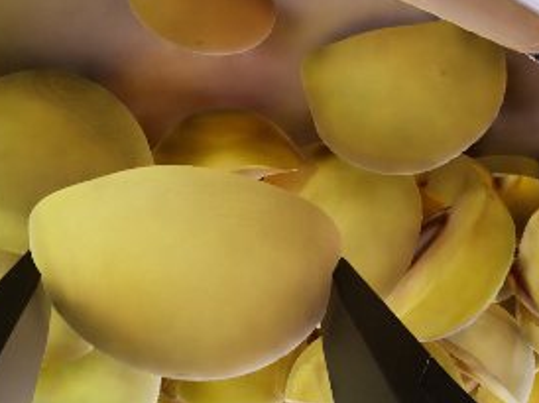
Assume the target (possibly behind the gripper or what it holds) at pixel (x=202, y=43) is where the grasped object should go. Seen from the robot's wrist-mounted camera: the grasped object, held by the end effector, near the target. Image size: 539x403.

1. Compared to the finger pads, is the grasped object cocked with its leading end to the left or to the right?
Left
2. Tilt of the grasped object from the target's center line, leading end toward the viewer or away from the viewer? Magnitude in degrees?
Away, 11°
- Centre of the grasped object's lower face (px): [189, 243]
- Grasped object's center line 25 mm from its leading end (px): [190, 355]
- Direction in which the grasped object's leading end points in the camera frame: [-0.02, -0.91, 0.41]
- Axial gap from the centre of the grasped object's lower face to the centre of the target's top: 48.8 mm
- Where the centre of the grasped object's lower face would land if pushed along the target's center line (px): [186, 43]
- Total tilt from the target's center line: 11°
